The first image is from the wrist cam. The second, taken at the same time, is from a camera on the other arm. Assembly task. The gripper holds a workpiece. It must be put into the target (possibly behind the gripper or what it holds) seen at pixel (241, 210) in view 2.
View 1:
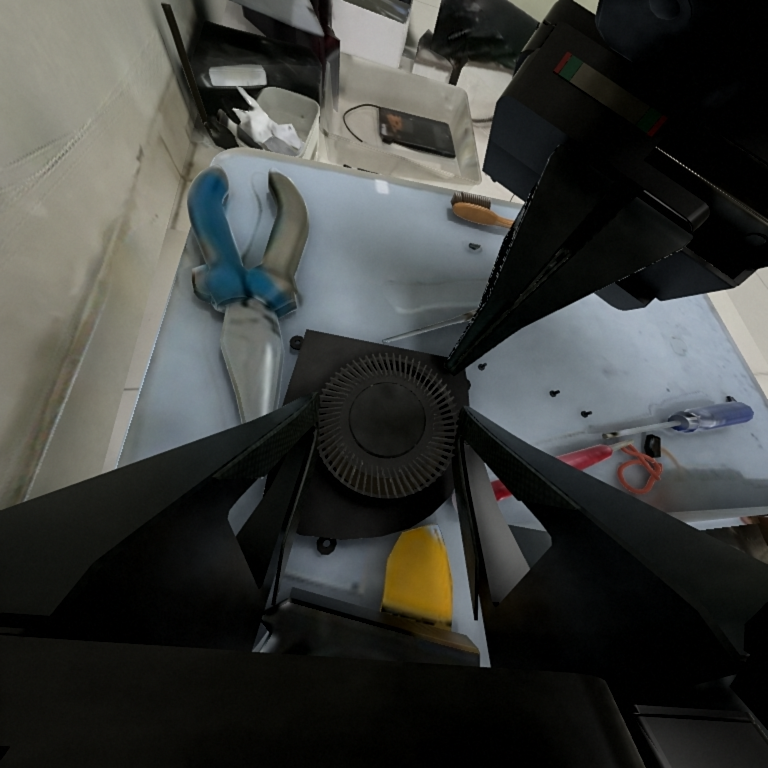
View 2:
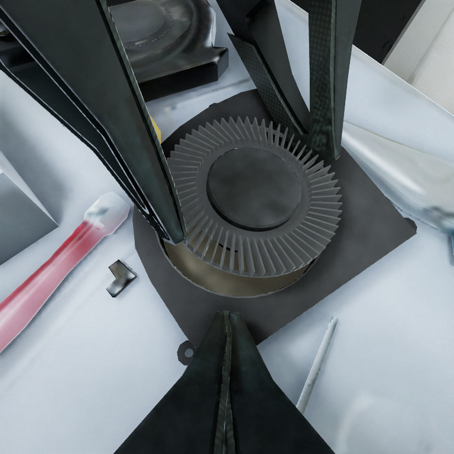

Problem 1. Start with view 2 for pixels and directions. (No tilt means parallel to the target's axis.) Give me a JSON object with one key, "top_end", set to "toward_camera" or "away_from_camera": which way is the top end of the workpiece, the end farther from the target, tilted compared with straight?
{"top_end": "away_from_camera"}
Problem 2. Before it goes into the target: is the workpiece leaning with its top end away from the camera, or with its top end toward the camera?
away
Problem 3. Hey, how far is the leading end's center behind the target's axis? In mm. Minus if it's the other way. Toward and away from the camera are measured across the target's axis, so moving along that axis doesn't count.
3
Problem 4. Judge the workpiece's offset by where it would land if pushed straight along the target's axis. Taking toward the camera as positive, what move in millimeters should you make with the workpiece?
3 mm
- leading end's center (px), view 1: (386, 420)
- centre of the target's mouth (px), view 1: (391, 424)
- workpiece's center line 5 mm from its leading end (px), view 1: (387, 417)
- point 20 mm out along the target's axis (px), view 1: (404, 414)
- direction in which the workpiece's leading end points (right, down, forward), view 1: [-0.05, 0.38, 0.92]
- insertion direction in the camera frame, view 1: [-0.21, 0.34, 0.92]
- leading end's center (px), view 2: (251, 192)
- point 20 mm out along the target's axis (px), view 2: (244, 181)
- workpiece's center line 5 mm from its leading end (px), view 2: (255, 184)
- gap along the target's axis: 8 mm
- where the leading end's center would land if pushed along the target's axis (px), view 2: (250, 203)
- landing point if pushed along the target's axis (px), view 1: (382, 424)
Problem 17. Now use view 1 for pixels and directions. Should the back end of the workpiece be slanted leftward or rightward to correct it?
It should be slanted rightward.
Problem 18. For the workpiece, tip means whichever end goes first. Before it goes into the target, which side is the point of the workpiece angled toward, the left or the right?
It's angled toward the right.
